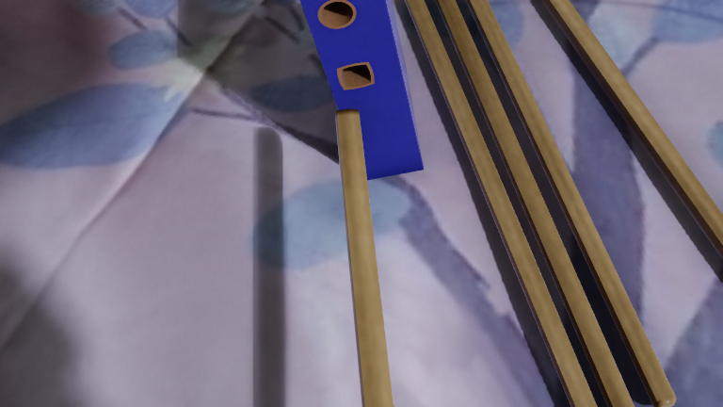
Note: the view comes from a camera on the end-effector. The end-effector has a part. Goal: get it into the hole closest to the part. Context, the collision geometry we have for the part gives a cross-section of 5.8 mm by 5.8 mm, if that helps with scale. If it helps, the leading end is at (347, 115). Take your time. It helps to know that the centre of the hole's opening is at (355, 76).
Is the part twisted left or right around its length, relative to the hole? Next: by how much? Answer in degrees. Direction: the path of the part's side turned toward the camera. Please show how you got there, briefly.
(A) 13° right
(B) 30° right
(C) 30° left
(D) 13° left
Across its leading end, its midline runs from (335, 115) to (359, 114)
Matched to the hole, that would run from (335, 117) to (358, 112)
So it's rolled about 13° right
So: A
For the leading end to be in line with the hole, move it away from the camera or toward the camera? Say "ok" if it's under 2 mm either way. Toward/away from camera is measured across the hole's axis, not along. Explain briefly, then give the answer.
Leading end at (347, 115), hole at (355, 76)
Gap along the axis ≈ 8.9 mm
Pushed straight in, it lands at (344, 87)
Its miss has a component of 10.0 px away from the camera
Scale that way ≈ 2.82 px/mm
Offset = 10.0 / 2.82 = 3.5 mm
So: toward
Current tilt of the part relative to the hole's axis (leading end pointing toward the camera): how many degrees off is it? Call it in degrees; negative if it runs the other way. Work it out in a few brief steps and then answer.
Leading end at (347, 115)
50 mm back along its center line: (366, 297)
If it were straight, that would be at (367, 300)
The difference has a component of 2.9 px toward the camera
At about 2.24 px/mm, that's 2.9 / 2.24 = 1.3 mm
Its back end leans asin(1.3 / 50) = 1° that way, so its leading end points away from the camera
So: -1
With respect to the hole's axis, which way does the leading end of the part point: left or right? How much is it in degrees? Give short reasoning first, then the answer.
Leading end at (347, 115)
50 mm back along its center line: (366, 297)
If it were straight, that would be at (367, 300)
The difference has a component of 1.0 px left
At about 4.91 px/mm, that's 1.0 / 4.91 = 0.2 mm
Its back end leans asin(0.2 / 50) = 0° that way
So: 0°
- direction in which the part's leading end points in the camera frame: [-0.09, -0.81, 0.58]
